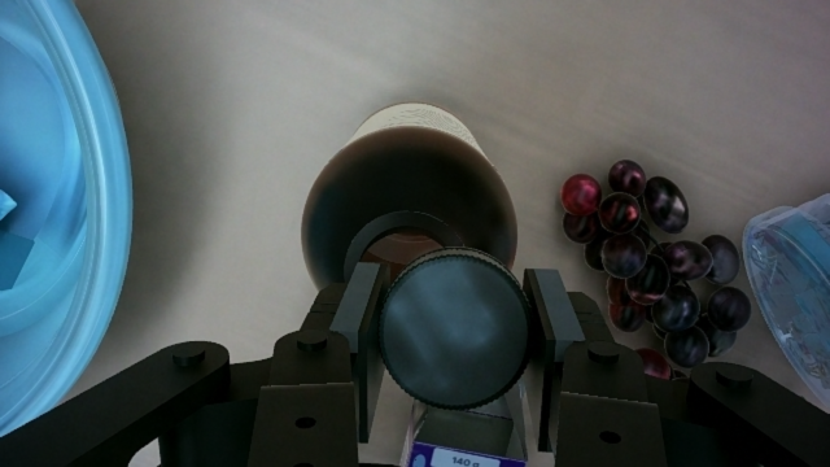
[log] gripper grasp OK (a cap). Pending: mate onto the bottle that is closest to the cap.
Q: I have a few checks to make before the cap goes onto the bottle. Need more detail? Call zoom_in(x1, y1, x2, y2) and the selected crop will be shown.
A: zoom_in(310, 117, 660, 467)
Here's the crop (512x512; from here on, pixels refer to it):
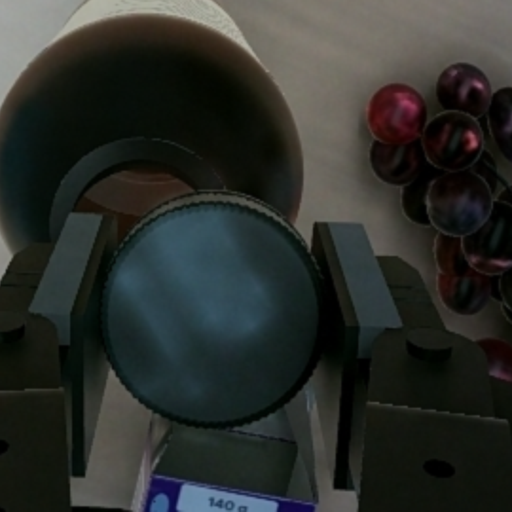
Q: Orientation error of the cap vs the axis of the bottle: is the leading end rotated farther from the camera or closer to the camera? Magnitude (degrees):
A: farther, 12°
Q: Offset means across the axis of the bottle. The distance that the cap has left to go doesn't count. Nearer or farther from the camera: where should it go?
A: nearer
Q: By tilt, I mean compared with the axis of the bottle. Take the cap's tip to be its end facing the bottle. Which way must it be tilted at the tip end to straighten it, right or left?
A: left
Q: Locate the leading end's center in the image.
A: x=212, y=295
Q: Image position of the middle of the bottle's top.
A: x=141, y=229
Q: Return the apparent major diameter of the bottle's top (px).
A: 185 px
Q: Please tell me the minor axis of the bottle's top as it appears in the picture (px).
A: 175 px
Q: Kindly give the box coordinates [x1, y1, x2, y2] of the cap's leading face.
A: [106, 189, 319, 401]
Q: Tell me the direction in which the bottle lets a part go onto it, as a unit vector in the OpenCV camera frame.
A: [0.01, -0.25, 0.97]
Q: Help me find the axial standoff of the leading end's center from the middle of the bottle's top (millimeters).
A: 30.9 mm
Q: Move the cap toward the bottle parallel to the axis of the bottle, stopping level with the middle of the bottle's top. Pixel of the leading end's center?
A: x=204, y=230
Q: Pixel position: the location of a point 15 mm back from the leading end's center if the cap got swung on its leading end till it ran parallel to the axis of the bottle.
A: x=218, y=337
